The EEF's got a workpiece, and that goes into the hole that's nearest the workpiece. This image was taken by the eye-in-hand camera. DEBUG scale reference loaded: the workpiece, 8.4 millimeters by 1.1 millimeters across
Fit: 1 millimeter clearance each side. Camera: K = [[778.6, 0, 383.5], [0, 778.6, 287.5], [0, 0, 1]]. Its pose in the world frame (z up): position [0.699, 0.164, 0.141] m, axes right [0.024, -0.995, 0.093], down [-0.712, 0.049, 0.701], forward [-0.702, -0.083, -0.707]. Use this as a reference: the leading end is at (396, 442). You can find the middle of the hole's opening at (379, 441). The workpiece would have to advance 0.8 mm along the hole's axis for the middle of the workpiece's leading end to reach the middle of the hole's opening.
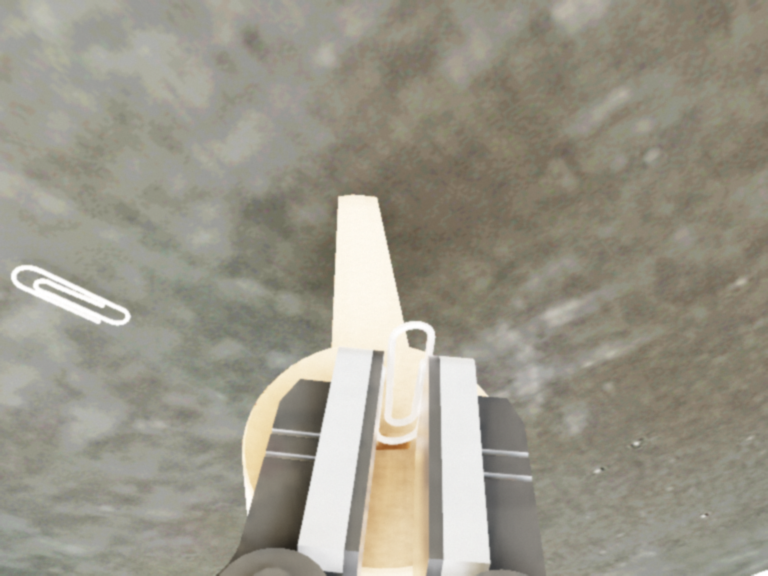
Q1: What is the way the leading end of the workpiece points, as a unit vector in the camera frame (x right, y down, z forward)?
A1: [-0.06, 0.71, 0.70]
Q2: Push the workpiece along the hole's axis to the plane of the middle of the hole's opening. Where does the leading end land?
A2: (395, 445)
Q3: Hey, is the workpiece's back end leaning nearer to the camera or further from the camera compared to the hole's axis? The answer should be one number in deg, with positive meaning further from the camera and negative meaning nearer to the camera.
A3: 0
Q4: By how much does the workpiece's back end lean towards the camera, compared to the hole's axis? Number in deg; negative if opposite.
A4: 0
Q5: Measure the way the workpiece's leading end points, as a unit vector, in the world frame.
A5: [-1.00, 0.03, 0.00]
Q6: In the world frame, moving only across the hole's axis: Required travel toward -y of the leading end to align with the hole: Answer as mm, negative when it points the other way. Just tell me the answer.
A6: -3
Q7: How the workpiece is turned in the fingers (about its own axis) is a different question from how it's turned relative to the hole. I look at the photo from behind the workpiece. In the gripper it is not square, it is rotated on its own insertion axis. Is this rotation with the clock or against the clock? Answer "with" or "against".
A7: against
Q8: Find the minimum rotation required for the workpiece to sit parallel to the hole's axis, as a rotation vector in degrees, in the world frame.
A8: [0, 0, -1]
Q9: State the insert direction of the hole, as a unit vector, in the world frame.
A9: [-1.00, 0.05, 0.00]
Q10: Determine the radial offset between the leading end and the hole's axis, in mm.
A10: 3 mm
